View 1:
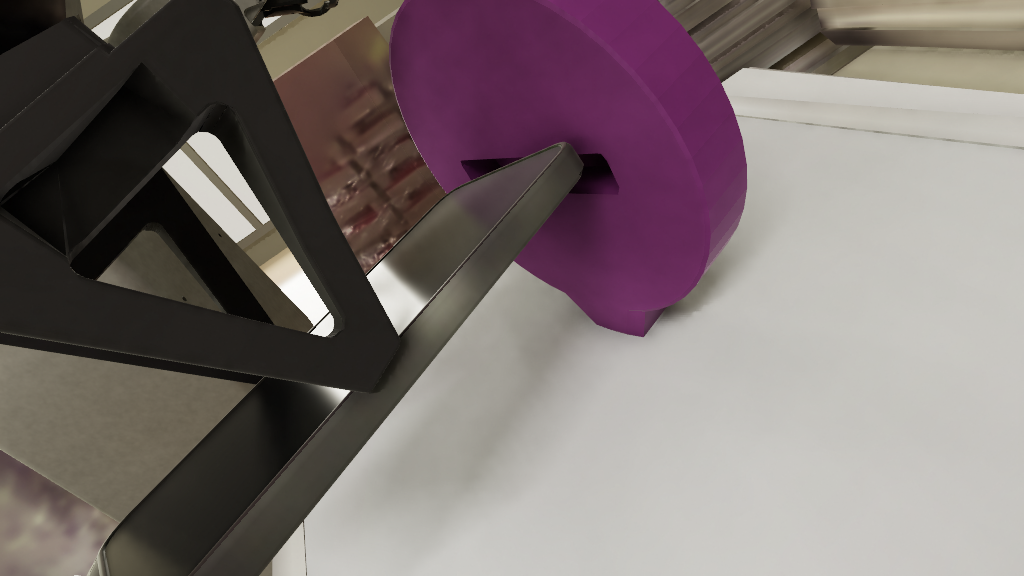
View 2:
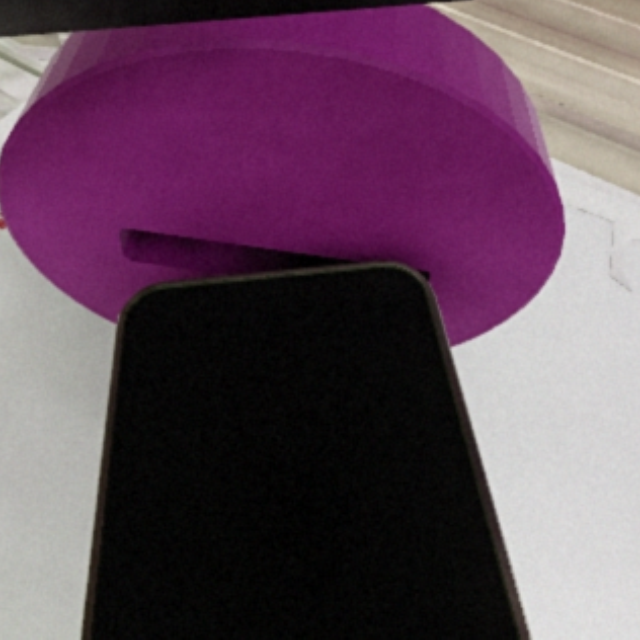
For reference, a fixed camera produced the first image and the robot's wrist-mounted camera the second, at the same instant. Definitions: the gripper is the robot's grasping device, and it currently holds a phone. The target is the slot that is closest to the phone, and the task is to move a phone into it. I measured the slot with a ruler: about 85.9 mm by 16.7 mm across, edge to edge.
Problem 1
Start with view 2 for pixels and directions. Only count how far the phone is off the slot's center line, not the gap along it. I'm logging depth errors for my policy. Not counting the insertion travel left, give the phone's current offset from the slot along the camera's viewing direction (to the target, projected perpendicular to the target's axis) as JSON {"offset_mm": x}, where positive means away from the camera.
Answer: {"offset_mm": -4.8}

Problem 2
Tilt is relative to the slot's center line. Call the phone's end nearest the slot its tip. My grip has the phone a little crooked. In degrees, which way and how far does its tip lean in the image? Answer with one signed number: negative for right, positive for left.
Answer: 10°

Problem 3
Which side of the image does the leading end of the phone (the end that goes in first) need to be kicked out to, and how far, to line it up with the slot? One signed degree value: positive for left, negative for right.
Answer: -10°

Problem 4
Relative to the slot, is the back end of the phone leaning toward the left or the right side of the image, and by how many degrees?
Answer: Toward the right side, 10 degrees

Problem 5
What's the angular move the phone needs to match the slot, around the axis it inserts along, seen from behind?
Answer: 10 degrees clockwise

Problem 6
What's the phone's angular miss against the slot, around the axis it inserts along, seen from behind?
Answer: 10 degrees counterclockwise
